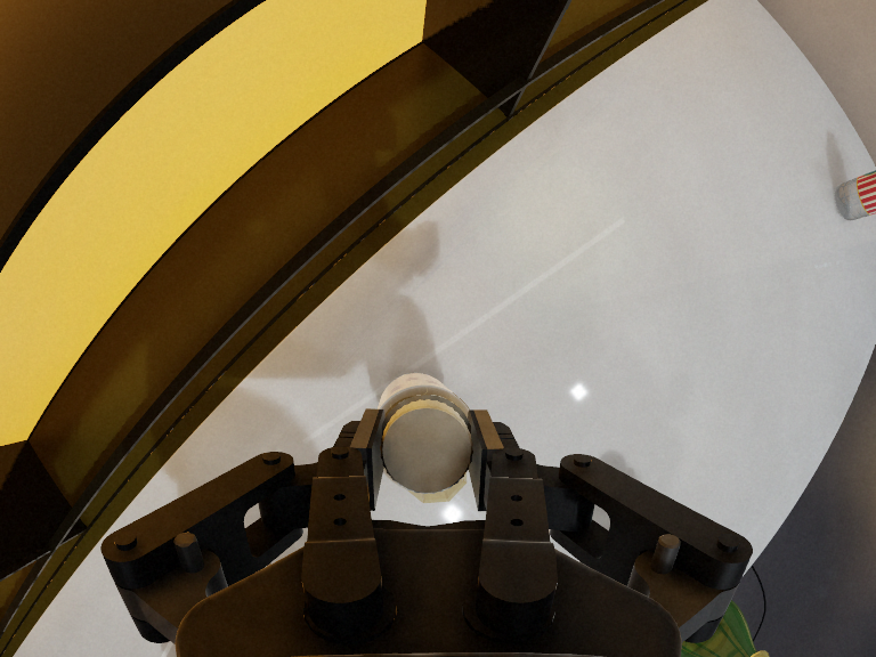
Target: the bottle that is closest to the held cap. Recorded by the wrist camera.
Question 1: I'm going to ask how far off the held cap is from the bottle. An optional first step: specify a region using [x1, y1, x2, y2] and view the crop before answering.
[270, 320, 530, 580]
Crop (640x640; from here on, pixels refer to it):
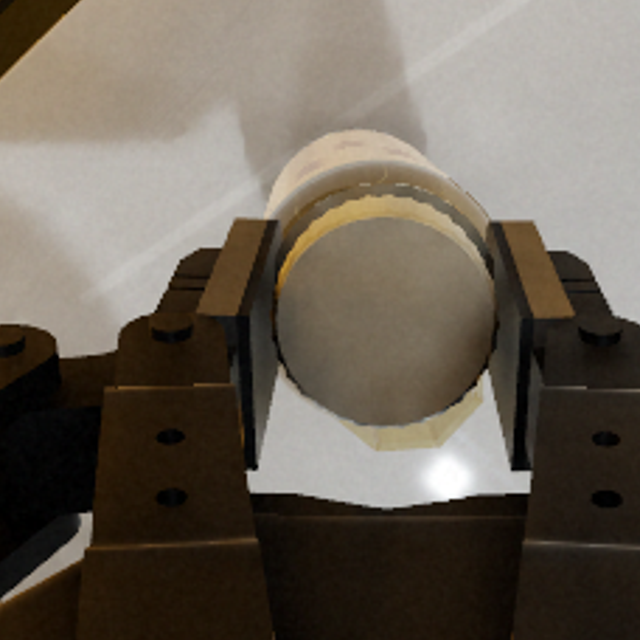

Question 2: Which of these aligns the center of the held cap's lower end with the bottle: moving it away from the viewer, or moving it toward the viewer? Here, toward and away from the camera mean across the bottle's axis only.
away

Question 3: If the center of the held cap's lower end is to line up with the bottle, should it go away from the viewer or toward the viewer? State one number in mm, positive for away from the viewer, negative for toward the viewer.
+15.7

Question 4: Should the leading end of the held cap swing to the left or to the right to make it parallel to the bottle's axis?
left
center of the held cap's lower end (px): [384, 295]
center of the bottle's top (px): [404, 376]
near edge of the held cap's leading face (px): [351, 186]
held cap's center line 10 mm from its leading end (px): [384, 312]
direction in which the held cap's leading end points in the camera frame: [-0.03, 0.04, 1.00]
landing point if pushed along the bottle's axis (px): [379, 282]
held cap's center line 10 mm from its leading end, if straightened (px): [389, 312]
